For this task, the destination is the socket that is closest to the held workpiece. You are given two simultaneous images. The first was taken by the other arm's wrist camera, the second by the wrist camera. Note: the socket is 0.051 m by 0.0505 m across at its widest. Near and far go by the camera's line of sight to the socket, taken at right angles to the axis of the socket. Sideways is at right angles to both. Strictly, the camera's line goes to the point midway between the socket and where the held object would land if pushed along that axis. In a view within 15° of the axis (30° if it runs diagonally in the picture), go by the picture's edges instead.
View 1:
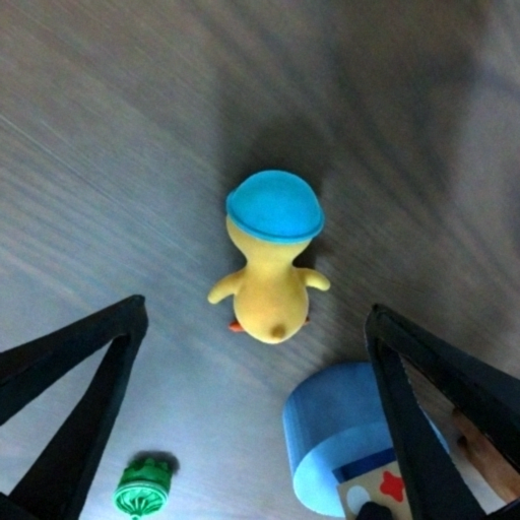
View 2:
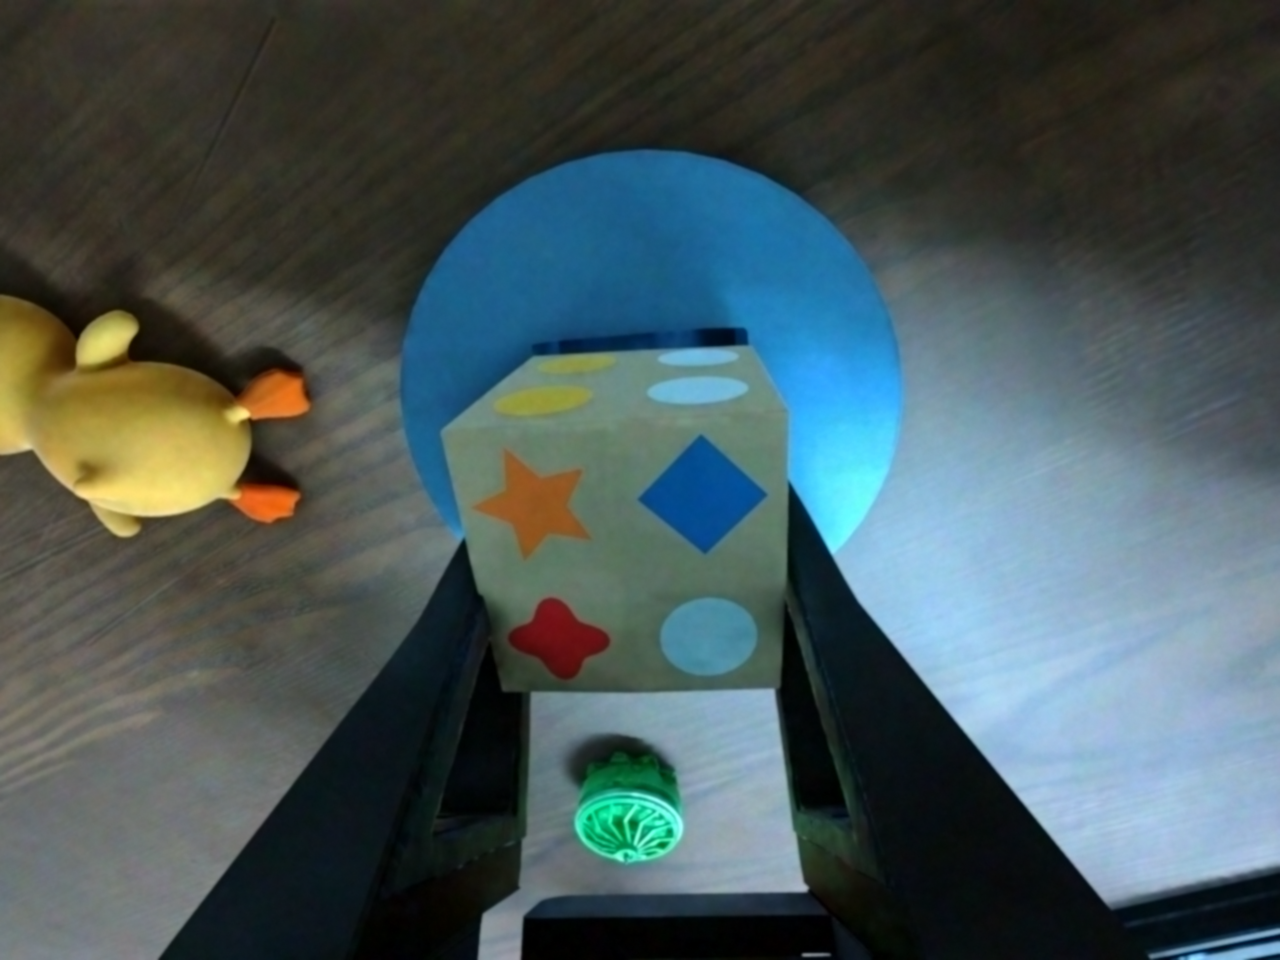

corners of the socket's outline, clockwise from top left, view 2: [529, 340], [750, 325], [747, 520], [560, 527]
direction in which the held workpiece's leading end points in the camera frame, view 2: [0.07, -0.42, 0.91]
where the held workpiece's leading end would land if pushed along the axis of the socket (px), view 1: [370, 475]
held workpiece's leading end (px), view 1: [375, 488]
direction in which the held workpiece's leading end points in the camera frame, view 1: [-0.10, -0.34, 0.94]
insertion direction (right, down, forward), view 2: [0.05, -0.46, 0.89]
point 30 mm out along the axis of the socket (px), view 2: [640, 494]
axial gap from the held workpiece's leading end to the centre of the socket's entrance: 7.7 mm
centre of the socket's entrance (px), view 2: [646, 436]
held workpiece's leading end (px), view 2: [646, 453]
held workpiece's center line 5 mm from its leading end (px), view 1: [379, 496]
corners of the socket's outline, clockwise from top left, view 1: [330, 470], [394, 446], [410, 480], [351, 501]
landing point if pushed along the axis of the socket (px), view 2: [647, 440]
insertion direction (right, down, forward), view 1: [-0.07, -0.37, 0.93]

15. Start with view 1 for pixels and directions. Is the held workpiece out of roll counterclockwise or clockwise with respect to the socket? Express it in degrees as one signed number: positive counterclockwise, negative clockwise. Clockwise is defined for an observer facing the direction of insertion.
-1

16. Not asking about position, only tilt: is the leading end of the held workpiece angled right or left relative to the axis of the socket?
left
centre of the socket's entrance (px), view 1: [371, 475]

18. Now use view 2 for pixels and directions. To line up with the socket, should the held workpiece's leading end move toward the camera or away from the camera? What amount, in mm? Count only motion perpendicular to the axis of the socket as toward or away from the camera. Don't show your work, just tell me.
toward, 0.9 mm

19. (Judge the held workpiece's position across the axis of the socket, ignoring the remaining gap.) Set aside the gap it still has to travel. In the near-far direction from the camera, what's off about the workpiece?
It's too far from the camera.
